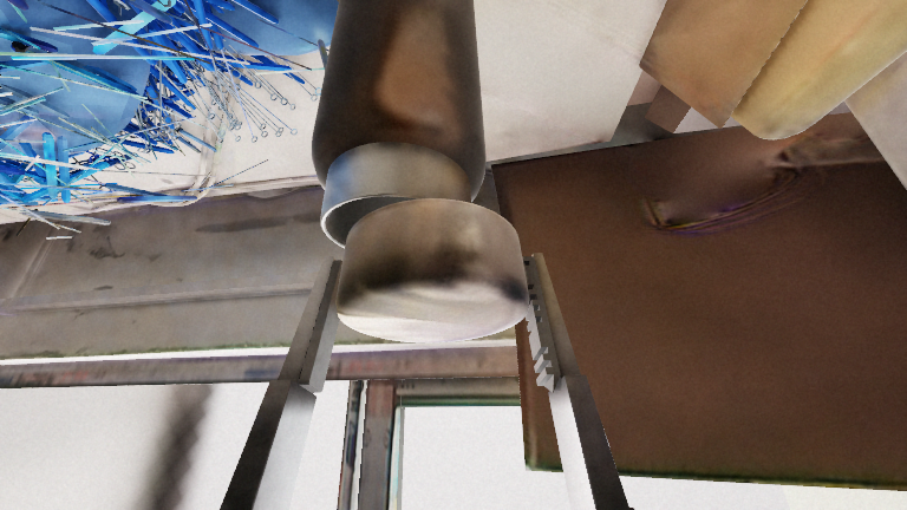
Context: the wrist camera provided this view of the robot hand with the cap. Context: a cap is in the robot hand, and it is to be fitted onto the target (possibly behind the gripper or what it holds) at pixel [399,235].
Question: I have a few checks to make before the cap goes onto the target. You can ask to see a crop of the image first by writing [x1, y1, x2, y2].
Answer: [240, 110, 610, 480]
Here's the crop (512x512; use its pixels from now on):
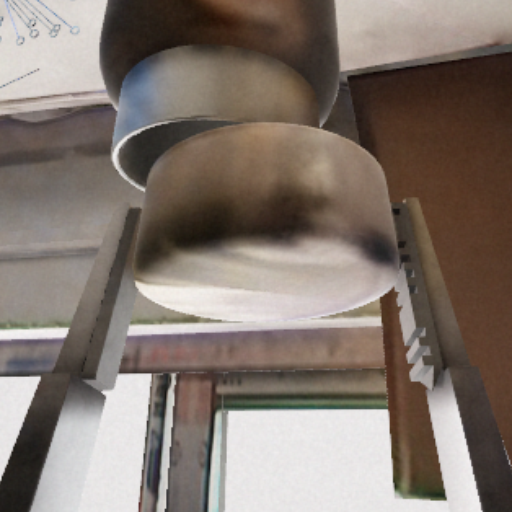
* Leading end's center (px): (268, 200)
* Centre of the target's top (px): (220, 173)
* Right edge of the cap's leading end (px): (381, 203)
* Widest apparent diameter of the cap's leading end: 239 px
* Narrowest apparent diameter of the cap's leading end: 125 px
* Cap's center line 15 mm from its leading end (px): (268, 247)
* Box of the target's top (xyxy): [109, 116, 319, 209]
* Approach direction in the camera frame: [-0.02, -0.93, 0.38]
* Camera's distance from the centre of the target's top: 12.3 cm
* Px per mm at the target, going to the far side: 1.5
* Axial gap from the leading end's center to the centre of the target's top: 7.3 mm
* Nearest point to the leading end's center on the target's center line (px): (219, 196)
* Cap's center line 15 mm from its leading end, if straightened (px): (268, 249)
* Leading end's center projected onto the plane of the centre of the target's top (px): (268, 177)

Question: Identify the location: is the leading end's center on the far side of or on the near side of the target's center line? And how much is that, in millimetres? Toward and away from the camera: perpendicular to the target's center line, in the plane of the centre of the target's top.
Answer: 1.8 mm to the far side

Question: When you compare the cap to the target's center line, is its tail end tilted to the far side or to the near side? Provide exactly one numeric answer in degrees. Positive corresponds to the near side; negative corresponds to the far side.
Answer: 8

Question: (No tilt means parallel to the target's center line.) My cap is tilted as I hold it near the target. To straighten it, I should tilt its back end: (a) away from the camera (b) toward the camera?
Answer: a

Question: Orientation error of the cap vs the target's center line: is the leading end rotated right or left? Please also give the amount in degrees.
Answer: 0 degrees
